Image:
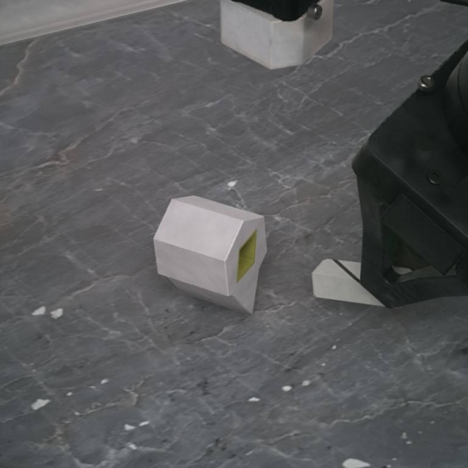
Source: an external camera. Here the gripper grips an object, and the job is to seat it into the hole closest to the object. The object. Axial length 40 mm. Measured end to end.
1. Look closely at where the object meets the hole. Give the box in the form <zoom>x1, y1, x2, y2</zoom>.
<zoom>220, 170, 420, 370</zoom>
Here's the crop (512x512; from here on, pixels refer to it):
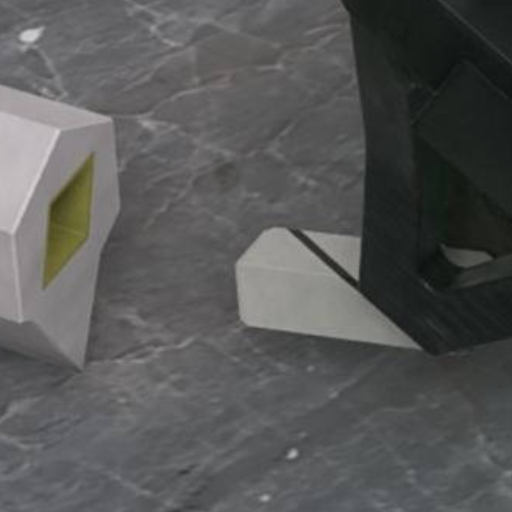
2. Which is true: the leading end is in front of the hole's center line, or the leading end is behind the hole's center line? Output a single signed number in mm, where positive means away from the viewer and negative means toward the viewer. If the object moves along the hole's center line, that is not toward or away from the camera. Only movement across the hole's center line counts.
6.3
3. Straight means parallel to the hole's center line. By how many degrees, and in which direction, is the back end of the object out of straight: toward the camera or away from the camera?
10°, toward the camera
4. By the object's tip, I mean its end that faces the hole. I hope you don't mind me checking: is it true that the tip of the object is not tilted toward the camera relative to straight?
Yes
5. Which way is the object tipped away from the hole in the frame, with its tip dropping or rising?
dropping
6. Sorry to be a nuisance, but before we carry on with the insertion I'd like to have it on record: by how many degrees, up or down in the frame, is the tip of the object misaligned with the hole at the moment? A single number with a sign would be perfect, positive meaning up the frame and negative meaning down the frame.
-8°
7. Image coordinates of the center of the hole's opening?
(68, 220)
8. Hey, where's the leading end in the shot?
(250, 275)
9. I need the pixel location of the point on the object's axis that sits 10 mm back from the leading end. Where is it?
(307, 282)
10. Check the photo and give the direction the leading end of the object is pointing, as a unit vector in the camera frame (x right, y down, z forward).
[-0.81, -0.09, 0.58]
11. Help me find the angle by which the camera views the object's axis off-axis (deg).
58
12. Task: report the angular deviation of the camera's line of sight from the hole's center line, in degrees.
65
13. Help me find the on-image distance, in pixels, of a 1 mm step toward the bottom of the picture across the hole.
6.6
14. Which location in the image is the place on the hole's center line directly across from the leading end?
(234, 272)
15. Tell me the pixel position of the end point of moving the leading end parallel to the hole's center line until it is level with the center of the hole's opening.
(85, 224)
